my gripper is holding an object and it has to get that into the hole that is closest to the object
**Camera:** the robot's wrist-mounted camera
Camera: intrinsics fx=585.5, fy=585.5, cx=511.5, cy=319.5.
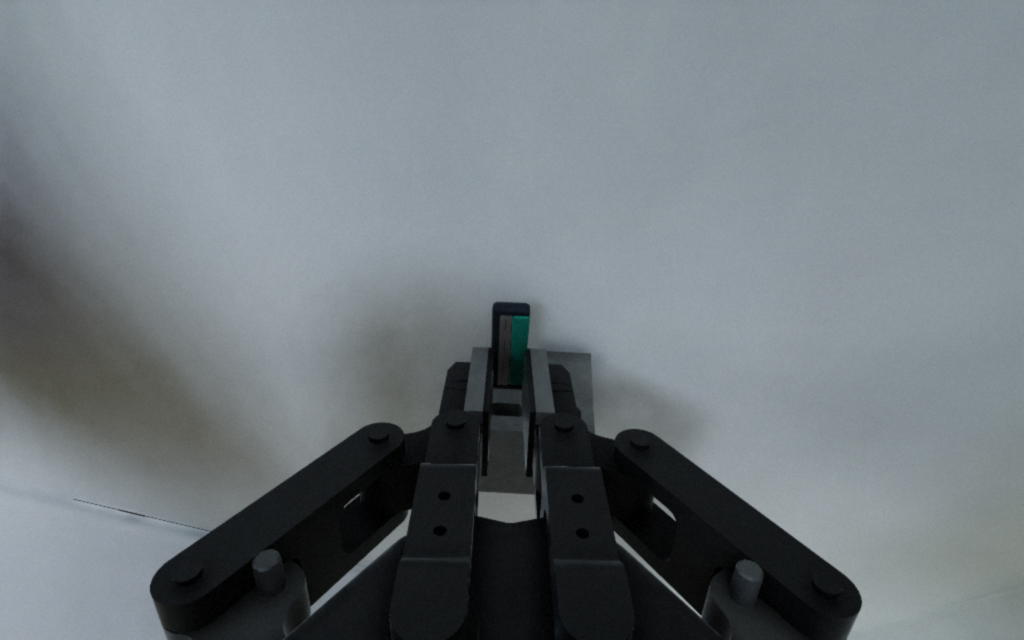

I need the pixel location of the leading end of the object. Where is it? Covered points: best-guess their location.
(507, 383)

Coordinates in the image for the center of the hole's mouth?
(506, 409)

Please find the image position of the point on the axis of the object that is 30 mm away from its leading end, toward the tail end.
(510, 325)

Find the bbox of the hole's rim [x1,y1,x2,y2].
[489, 402, 522, 416]

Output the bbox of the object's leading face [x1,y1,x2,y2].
[490, 377, 523, 390]

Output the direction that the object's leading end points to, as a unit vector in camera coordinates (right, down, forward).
[-0.04, 0.67, 0.74]

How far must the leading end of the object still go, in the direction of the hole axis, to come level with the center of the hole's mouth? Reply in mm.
21 mm

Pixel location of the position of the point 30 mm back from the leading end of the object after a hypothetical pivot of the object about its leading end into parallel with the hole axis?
(508, 324)

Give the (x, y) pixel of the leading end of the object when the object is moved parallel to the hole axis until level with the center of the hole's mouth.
(506, 418)

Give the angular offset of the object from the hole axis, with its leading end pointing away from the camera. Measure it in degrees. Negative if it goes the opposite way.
1

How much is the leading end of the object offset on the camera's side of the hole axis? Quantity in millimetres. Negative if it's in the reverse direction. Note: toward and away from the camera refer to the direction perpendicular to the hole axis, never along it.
4

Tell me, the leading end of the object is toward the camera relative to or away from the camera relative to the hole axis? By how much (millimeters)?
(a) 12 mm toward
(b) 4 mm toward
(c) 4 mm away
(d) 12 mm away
b
